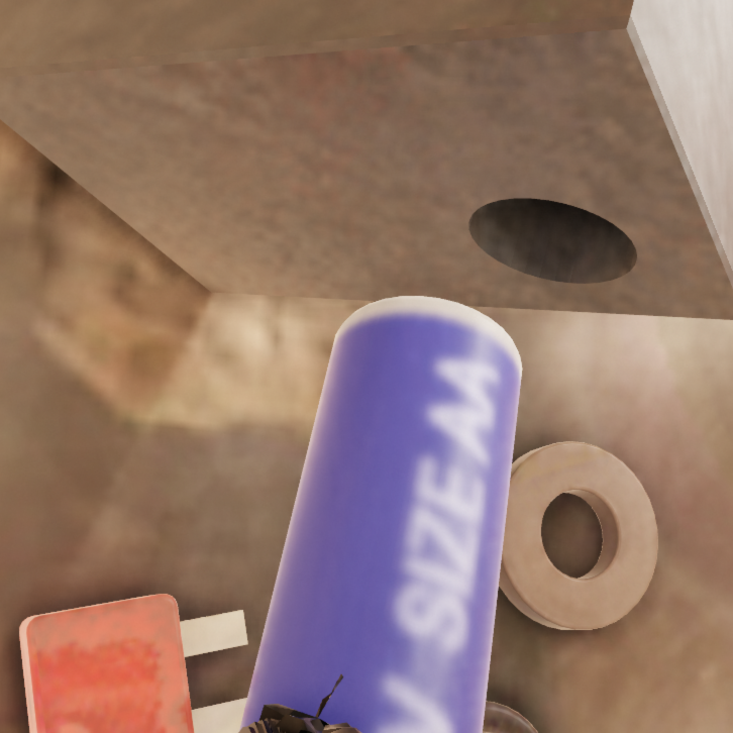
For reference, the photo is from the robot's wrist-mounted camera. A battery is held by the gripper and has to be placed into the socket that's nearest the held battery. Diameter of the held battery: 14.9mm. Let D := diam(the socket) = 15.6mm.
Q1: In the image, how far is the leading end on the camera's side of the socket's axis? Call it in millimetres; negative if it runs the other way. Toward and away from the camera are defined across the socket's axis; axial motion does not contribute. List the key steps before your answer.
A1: Leading end at [430, 339], socket at [551, 243]
Gap along the axis ≈ 15.5 mm
Pushed straight in, it lands at [477, 174]
Its miss has a component of 48.2 px nearer to the camera
Scale that way ≈ 5.38 px/mm
Offset = 48.2 / 5.38 = 9.0 mm
Final answer: +9.0

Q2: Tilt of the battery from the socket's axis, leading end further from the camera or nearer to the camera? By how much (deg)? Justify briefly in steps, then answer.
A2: If it were straight, the battery would be seen about 69° from end-on
It's seen about 52° from end-on
Its back end leans 69 - 52 = 17° nearer to the camera, so its leading end points further from the camera
Final answer: 17 deg further

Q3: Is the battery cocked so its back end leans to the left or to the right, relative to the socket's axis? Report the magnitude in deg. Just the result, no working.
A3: 5 deg right

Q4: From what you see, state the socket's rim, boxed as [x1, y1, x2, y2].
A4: [468, 198, 636, 283]

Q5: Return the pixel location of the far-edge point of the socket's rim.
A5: [539, 277]

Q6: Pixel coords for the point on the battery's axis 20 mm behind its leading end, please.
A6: [391, 565]

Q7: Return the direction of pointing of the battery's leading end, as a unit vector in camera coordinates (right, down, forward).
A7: [0.15, -0.78, 0.61]

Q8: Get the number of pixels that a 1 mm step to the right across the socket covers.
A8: 11.0
